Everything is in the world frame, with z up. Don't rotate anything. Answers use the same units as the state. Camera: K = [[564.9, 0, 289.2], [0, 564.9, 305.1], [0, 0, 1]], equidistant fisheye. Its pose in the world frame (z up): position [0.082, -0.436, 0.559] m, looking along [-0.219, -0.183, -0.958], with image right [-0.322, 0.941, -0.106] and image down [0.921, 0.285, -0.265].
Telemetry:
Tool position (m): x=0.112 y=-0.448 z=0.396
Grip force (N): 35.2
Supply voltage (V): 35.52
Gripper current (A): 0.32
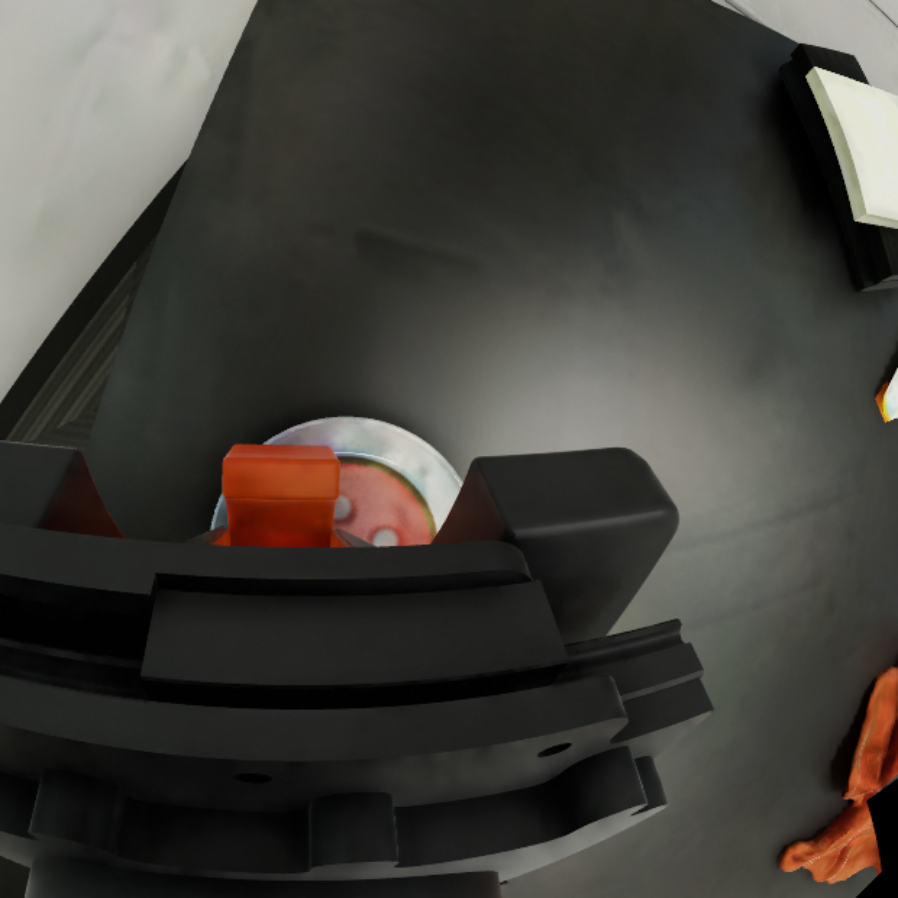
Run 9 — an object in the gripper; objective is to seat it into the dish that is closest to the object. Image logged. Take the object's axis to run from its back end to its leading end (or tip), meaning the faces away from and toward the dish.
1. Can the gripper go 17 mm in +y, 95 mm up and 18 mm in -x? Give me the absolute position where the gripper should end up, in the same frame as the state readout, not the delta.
x=0.094 y=-0.431 z=0.491
